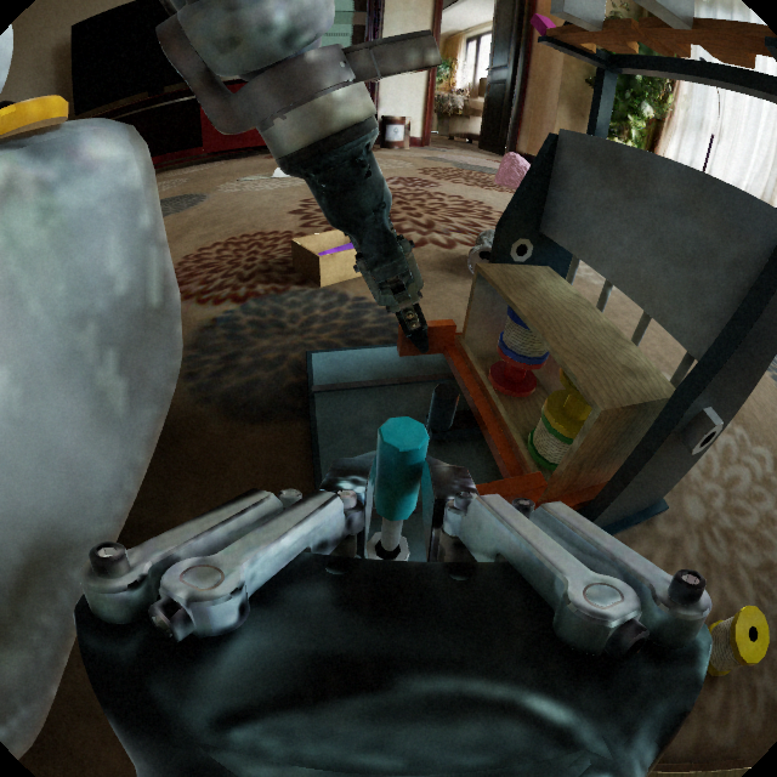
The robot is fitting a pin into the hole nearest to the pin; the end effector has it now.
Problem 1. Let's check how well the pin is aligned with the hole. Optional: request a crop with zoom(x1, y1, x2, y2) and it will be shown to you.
zoom(330, 470, 460, 600)
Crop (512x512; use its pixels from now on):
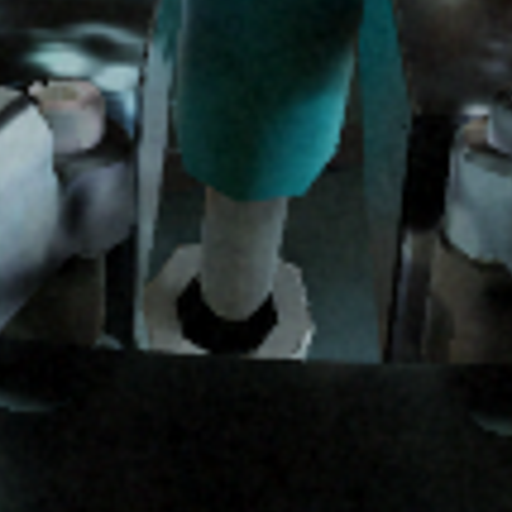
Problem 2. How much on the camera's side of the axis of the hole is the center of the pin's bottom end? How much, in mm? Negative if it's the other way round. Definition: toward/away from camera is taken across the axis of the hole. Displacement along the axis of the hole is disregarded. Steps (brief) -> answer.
Lower end at (232, 303), hole at (226, 311)
Gap along the axis ≈ 2.0 mm
Pushed straight in, it lands at (231, 309)
Its miss has a component of 3.0 px further from the camera
Scale that way ≈ 6.67 px/mm
Offset = 3.0 / 6.67 = 0.4 mm
=> -0.4
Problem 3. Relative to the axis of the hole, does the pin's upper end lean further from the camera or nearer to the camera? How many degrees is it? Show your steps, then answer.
If it were straight, the pin would be seen about 23° from end-on
It's seen about 28° from end-on
Its upper end leans 28 - 23 = 5° further from the camera, so its lower end points nearer to the camera
=> 5° further
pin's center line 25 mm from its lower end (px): (244, 209)
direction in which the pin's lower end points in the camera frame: [-0.06, 0.79, 0.61]
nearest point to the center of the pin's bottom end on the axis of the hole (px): (227, 306)
